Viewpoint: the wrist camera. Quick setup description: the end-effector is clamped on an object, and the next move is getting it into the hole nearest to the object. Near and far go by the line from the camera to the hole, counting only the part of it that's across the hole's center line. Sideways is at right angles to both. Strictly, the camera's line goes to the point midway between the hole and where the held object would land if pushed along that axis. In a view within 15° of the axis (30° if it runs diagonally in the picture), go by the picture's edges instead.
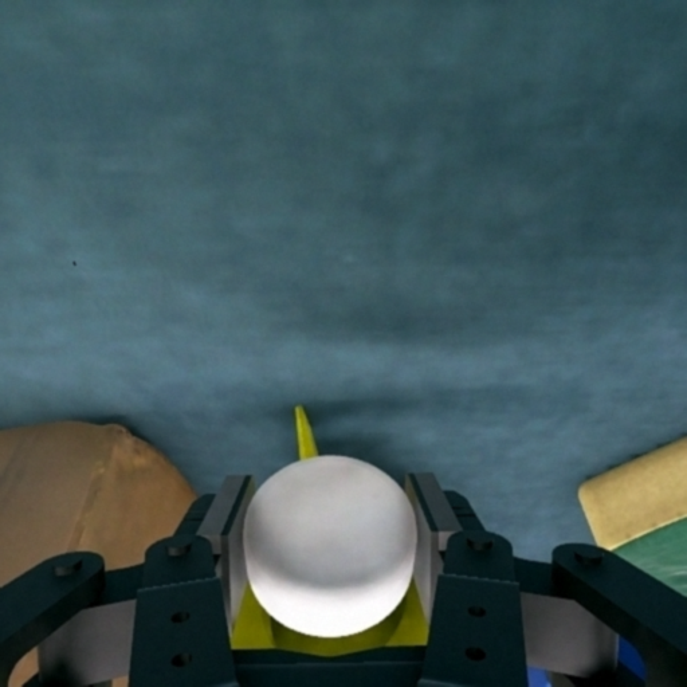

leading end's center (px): (330, 553)
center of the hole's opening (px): (332, 590)
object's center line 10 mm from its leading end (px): (330, 529)
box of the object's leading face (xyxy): [246, 485, 413, 637]
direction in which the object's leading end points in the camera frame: [-0.02, 0.78, 0.62]
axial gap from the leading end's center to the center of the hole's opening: 24.9 mm
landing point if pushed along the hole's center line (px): (350, 596)
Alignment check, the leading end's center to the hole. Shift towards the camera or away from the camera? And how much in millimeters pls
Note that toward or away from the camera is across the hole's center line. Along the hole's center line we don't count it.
4.2 mm away
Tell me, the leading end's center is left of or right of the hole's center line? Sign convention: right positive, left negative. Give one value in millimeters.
+3.7
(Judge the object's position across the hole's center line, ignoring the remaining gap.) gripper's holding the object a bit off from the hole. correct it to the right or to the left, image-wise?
to the left
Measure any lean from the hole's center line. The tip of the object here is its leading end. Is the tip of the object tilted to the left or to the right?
The tip is tilted to the left.
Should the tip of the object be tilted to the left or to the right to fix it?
The tip should be tilted to the right.
